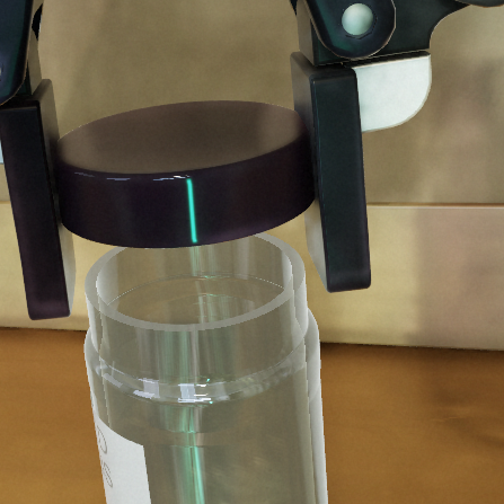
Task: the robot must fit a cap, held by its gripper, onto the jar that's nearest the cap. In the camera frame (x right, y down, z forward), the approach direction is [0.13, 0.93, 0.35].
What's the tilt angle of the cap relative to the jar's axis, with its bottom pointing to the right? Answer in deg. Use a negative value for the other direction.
0

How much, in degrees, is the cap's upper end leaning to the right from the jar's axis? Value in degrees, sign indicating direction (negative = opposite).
0

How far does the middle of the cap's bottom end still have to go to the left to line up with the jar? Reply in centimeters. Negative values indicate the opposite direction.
0.01

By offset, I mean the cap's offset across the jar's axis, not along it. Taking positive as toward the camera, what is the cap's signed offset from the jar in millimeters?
-1.8 mm

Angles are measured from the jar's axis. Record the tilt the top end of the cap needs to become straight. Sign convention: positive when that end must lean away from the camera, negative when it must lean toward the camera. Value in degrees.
-5°

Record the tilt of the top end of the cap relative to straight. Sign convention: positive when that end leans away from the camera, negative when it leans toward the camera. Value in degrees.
5°

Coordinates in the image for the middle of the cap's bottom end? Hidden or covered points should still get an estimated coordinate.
[185, 200]

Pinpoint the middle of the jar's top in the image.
[192, 273]

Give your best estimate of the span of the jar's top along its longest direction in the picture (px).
221 px

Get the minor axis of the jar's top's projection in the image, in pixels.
105 px

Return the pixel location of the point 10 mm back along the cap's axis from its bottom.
[179, 144]

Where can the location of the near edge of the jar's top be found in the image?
[198, 331]

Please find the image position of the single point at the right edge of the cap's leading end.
[315, 186]

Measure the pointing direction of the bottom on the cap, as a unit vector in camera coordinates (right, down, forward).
[0.13, 0.95, 0.27]

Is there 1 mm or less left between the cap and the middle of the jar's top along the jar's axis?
No

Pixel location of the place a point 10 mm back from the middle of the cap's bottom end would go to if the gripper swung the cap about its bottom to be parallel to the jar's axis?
[180, 146]

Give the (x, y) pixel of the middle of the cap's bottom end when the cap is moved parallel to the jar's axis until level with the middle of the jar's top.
[193, 268]

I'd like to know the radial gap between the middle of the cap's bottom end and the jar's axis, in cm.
0.18 cm
